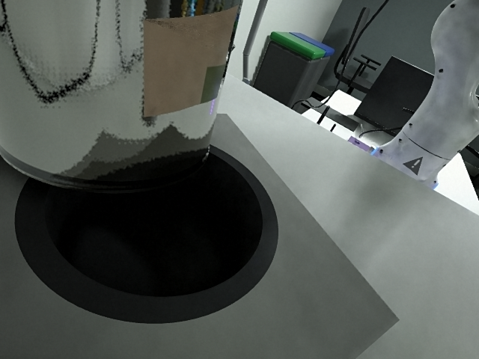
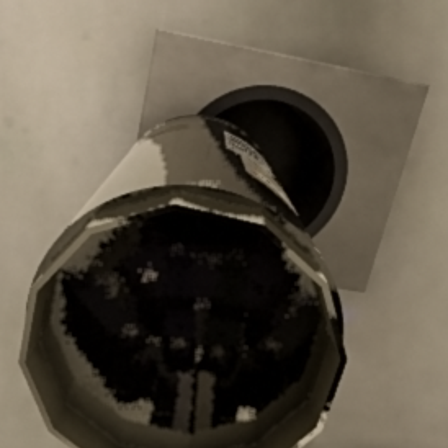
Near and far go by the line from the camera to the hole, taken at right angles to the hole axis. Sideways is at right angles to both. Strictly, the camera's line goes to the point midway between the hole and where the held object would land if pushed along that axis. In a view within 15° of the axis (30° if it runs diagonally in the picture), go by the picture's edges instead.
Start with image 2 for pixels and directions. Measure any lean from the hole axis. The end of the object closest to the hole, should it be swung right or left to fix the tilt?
It should be swung left.

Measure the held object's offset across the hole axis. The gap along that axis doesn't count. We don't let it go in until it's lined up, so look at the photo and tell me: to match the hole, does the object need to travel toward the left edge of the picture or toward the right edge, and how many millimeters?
Toward the right edge, 31.5 mm

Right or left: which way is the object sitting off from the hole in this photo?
left

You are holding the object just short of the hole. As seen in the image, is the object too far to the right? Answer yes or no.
No

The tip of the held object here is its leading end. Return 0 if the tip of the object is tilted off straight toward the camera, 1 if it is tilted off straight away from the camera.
1

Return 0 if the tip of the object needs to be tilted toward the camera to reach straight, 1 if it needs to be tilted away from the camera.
0
